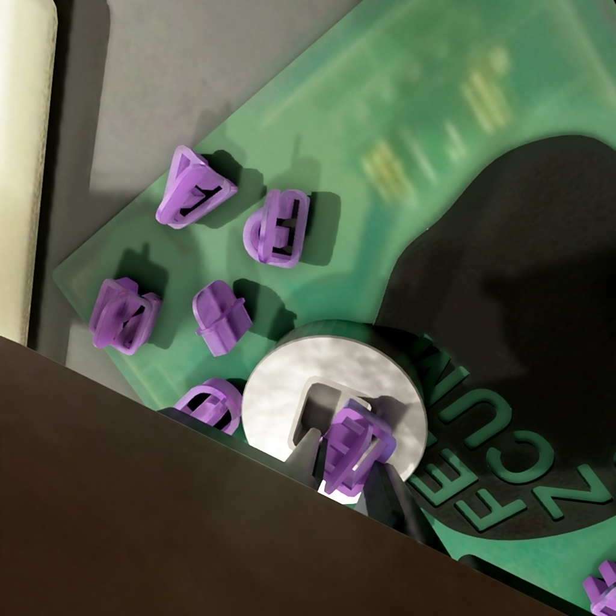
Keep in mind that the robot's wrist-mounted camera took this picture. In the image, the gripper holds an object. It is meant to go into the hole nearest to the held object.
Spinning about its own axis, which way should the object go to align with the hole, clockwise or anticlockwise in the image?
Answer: It should go anticlockwise.
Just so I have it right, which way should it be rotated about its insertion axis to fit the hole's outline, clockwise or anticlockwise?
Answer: Anticlockwise
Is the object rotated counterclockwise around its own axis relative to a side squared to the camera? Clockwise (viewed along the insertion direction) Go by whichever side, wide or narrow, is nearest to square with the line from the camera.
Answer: no
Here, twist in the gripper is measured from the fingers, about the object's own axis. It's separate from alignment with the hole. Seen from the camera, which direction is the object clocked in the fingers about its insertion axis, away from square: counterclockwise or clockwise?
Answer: clockwise
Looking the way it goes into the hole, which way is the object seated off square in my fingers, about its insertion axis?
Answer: Clockwise
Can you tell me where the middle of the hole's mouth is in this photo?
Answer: [329, 425]
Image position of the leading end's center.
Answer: [352, 436]
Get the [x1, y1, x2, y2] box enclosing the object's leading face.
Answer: [313, 396, 394, 475]
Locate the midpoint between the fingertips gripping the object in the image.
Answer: [339, 479]
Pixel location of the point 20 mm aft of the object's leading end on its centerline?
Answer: [345, 468]
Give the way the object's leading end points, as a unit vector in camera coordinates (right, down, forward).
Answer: [0.21, -0.18, 0.96]
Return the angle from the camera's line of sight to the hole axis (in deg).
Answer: 32.6°
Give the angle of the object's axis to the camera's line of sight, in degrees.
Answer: 29.0°
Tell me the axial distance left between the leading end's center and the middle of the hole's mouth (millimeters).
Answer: 3.5 mm
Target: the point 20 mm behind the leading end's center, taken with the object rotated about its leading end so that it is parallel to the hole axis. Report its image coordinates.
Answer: [345, 473]
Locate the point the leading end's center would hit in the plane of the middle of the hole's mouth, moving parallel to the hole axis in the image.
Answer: [353, 431]
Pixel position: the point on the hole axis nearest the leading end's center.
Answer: [328, 430]
